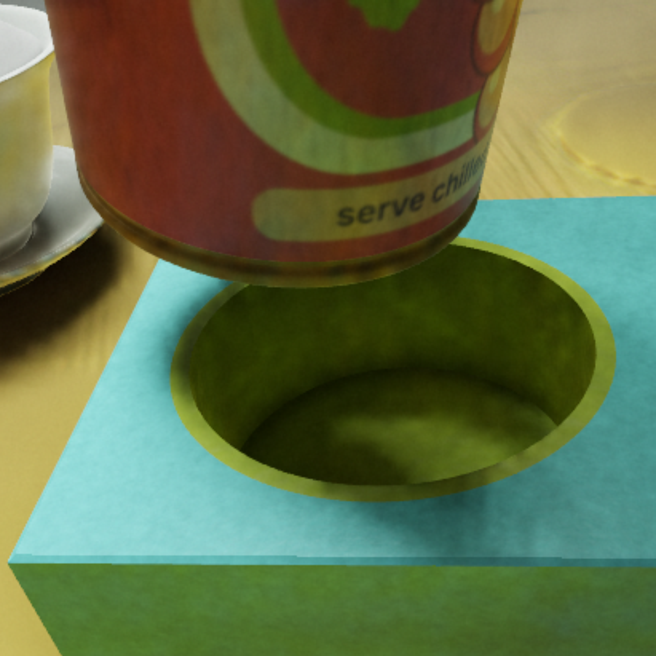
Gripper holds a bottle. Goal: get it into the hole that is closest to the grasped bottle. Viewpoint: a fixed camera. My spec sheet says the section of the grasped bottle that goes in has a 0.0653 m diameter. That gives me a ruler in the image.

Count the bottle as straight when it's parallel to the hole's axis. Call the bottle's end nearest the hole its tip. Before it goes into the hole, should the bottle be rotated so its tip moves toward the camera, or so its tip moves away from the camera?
It should be rotated so its tip moves toward the camera.
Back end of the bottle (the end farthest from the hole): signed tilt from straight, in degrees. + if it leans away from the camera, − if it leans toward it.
-8°
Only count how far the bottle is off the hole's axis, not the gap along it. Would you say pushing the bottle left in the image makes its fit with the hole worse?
Yes
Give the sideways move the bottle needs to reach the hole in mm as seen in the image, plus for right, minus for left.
+14 mm
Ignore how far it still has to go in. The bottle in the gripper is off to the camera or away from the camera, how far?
Away from the camera, 18 mm.
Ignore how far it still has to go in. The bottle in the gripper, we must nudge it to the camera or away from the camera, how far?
To the camera, 18 mm.
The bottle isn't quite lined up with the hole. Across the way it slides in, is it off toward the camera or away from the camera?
away
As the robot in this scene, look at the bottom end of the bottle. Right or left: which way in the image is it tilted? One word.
left
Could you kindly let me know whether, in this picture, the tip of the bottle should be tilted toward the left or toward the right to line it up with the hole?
The tip should be tilted toward the right.
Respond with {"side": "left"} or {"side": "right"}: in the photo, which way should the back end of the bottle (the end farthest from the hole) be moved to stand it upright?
{"side": "left"}
